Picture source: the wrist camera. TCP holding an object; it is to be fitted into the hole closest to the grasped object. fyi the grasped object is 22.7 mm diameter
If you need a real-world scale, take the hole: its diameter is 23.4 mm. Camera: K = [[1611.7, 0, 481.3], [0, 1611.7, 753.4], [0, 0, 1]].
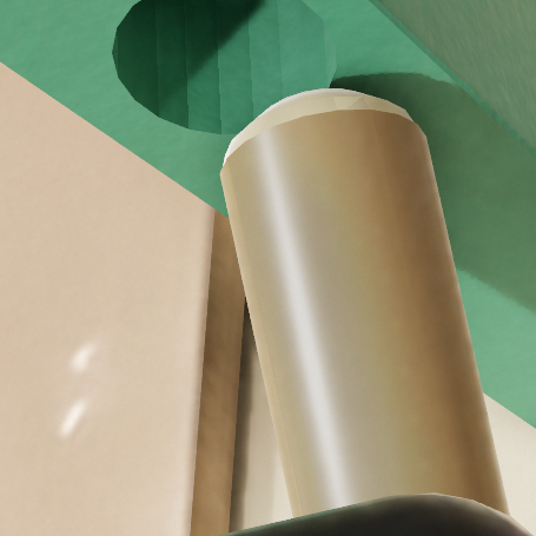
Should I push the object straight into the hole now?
No. Tilt the object's tail end 9 degrees to the left and 13 degrees nearer to the camera, pivoting on its leading end. Shift the object 9.1 mm to the left and 5.0 mm nearer to the camera. Then push it straight in.
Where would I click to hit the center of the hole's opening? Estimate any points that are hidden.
(225, 60)
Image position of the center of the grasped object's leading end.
(313, 114)
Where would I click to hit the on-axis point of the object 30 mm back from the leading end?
(370, 377)
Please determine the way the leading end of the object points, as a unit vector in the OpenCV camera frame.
[-0.21, -0.97, 0.06]
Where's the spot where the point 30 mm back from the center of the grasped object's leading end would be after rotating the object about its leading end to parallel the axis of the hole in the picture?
(329, 355)
